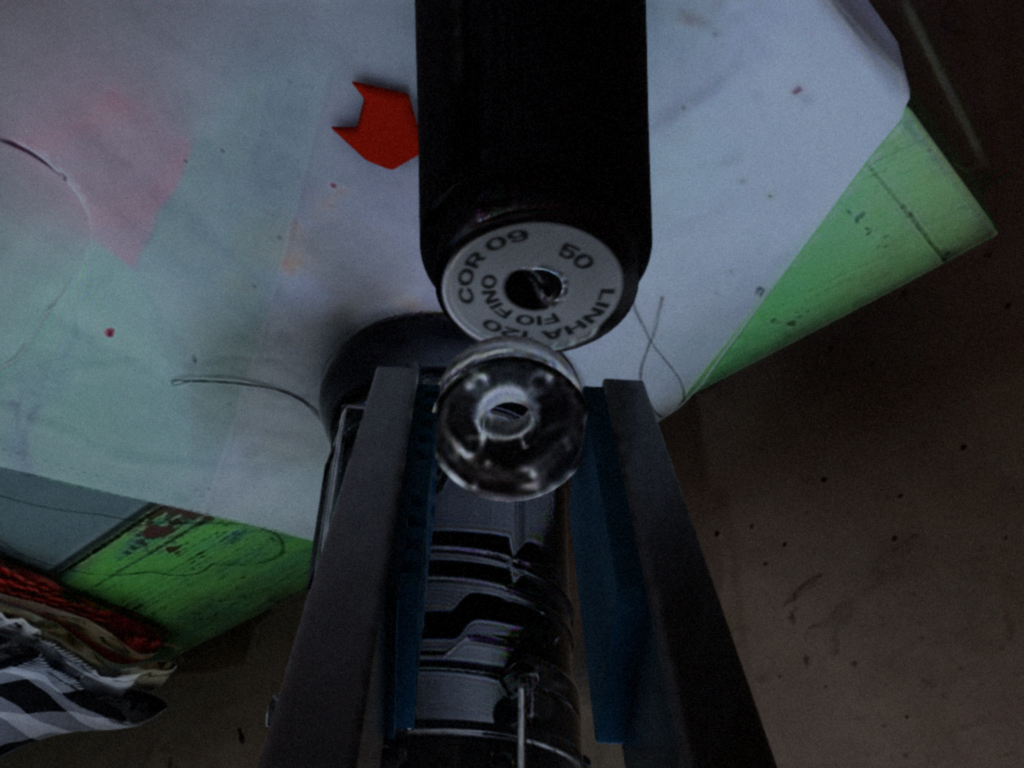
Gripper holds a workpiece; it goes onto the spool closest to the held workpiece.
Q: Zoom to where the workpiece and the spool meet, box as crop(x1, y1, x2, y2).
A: crop(390, 130, 780, 520)
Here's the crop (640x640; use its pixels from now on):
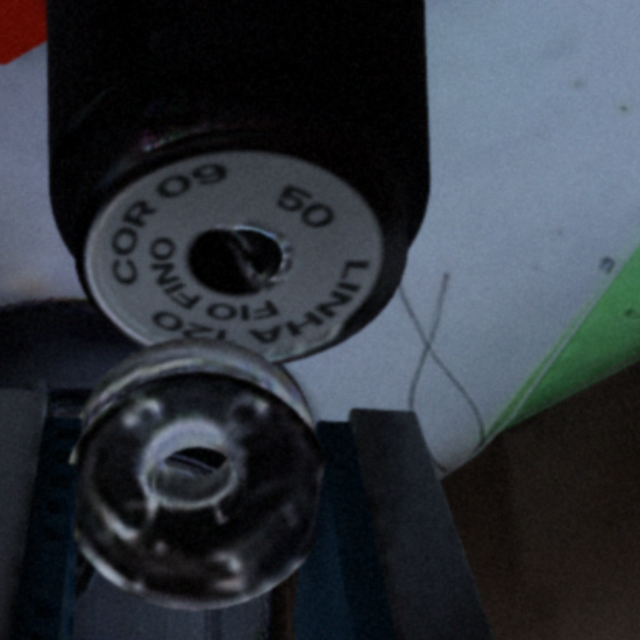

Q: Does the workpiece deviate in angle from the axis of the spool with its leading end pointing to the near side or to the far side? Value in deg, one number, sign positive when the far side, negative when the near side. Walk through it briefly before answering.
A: If it were straight, the workpiece would be seen about 51° from end-on
It's seen about 26° from end-on
Its tail end leans 51 - 26 = 25° to the near side, so its leading end points to the far side
Final answer: 25

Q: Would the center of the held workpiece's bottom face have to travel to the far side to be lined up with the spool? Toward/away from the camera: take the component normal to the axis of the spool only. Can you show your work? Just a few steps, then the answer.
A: Leading end at [194, 445], spool at [240, 259]
Gap along the axis ≈ 20.8 mm
Pushed straight on, it lands at [196, 276]
Its miss has a component of 17.1 px to the far side
Scale that way ≈ 7.4 px/mm
Offset = 17.1 / 7.4 = 2.3 mm
Final answer: No
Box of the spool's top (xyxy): [75, 130, 407, 369]
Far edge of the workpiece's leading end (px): [197, 549]
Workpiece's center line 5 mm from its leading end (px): [196, 470]
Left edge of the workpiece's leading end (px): [74, 447]
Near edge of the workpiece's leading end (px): [191, 334]
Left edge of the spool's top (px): [73, 259]
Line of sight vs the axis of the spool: 45°
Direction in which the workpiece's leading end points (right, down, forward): [-0.03, -0.42, 0.91]
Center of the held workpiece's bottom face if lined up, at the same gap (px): [243, 428]
